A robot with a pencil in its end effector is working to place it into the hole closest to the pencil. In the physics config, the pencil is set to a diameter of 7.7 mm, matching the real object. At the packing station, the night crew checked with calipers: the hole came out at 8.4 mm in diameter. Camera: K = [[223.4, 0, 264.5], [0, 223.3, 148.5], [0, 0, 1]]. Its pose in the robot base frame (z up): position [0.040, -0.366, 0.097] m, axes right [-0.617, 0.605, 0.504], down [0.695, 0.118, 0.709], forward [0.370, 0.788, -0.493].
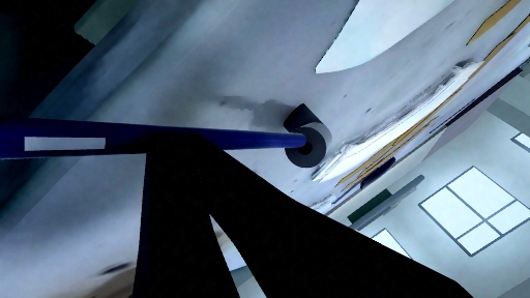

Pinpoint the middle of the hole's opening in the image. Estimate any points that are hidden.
x=304, y=147
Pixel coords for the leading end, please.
x=302, y=140
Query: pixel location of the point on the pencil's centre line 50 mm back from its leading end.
x=239, y=139
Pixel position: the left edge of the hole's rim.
x=297, y=147
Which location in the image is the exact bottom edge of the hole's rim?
x=304, y=154
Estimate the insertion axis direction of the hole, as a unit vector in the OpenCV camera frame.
[0.36, -0.17, 0.92]
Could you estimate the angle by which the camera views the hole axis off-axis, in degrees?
14.7 deg
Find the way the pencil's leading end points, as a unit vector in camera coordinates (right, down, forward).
[0.62, -0.03, 0.79]
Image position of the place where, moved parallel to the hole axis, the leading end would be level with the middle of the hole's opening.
x=303, y=139
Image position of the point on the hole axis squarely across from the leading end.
x=303, y=149
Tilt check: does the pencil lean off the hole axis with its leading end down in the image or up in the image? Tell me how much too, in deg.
Down, 6.9 deg
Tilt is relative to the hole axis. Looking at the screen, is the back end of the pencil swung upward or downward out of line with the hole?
upward
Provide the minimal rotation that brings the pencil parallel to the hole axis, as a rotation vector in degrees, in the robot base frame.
[-18, -2, -6]
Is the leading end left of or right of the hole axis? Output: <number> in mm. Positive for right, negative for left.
-0.7
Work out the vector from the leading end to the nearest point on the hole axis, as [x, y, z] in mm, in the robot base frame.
[3.4, 1.6, 3.6]
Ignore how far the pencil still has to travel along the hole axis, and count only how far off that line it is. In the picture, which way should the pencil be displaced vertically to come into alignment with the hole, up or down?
Down
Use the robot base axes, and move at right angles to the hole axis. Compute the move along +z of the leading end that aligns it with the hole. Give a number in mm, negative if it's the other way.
3.6
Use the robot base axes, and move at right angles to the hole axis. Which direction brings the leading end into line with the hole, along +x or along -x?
+x
